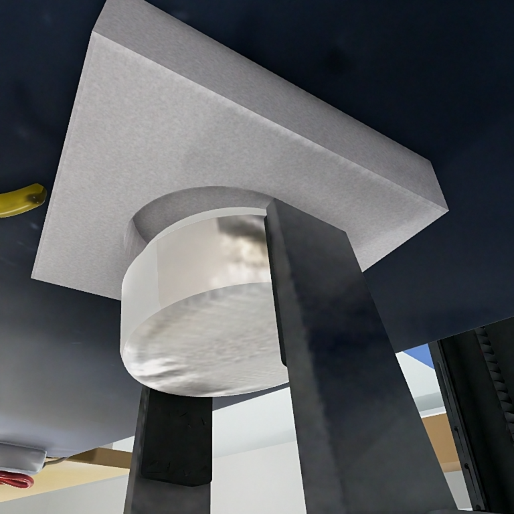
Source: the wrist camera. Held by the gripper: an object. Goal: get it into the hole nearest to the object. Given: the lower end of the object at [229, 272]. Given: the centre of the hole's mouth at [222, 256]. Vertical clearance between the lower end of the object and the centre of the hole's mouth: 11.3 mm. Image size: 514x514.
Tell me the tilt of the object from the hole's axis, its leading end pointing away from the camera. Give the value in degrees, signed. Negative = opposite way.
4
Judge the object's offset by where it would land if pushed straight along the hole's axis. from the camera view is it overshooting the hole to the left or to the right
to the right
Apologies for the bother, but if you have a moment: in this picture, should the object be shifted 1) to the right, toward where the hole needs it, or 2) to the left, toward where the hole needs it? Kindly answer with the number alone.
2
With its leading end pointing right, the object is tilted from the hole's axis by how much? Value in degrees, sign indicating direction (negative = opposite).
-9
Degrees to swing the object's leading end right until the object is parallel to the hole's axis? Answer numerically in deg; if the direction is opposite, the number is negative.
9
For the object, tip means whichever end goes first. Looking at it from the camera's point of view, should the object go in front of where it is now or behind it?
behind
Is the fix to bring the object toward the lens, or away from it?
Away from the lens, 5.9 mm.
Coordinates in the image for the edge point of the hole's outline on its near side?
[225, 186]
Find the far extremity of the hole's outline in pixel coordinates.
[221, 303]
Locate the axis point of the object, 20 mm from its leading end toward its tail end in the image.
[237, 321]
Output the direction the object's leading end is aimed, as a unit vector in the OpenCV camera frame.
[-0.17, -0.76, 0.62]
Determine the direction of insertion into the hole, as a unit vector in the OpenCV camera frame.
[-0.01, -0.81, 0.59]
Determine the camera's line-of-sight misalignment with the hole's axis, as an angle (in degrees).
54
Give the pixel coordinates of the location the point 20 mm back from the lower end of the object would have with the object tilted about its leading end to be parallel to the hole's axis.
[226, 324]
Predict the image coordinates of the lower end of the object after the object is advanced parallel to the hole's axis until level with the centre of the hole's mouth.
[230, 246]
